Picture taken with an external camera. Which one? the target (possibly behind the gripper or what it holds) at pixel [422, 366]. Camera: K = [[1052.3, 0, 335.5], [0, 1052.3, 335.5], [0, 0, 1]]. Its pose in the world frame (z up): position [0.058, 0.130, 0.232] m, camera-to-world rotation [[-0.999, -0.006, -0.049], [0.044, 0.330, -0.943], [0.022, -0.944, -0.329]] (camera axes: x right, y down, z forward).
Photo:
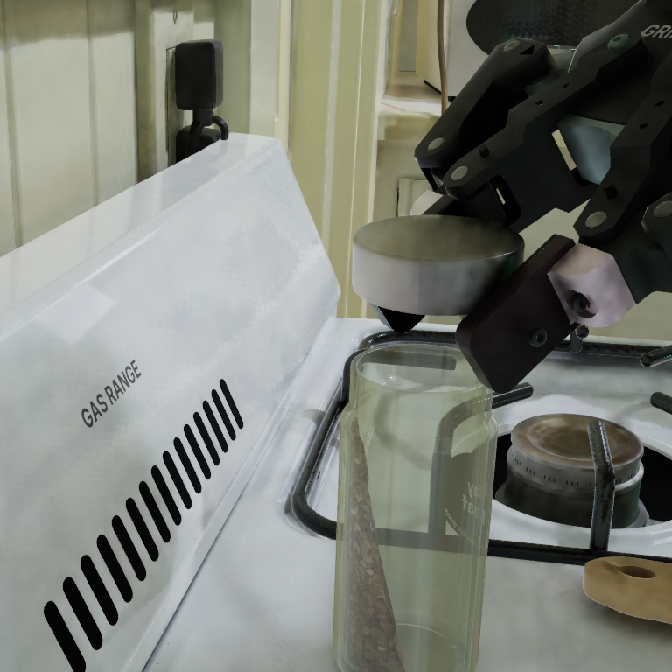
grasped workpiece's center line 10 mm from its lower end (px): [437, 250]
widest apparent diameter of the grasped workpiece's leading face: 169 px
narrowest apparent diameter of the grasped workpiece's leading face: 54 px
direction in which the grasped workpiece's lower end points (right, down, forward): [0.00, 0.93, 0.36]
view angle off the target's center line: 69.3 deg
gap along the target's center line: 21.3 mm
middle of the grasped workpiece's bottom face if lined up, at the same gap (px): [426, 289]
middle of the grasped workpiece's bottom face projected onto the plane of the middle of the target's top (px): [431, 364]
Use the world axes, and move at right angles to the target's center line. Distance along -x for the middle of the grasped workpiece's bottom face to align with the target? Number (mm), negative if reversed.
-2.8
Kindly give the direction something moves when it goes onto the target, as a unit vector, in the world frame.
[0.00, 0.00, -1.00]
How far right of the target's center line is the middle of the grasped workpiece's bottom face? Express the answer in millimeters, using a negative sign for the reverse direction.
+2.6
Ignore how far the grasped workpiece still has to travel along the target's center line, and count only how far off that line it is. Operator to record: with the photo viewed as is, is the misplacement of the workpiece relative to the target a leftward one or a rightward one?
Rightward
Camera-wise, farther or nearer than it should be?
Farther
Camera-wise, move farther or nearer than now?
Nearer
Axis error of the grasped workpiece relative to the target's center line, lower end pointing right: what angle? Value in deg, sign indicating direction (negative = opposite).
+0.8
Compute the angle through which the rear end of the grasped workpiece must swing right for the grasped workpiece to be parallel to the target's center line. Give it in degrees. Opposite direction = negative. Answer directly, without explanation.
+0.8
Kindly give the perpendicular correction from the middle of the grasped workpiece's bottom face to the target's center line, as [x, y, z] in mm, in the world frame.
[2.8, 1.4, 0.0]
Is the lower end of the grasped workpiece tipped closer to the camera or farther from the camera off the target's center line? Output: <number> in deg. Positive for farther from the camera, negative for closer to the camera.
+2.2
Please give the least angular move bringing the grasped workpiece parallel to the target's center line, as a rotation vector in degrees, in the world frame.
[2, -1, 0]
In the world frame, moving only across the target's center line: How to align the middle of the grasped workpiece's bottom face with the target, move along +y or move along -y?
+y
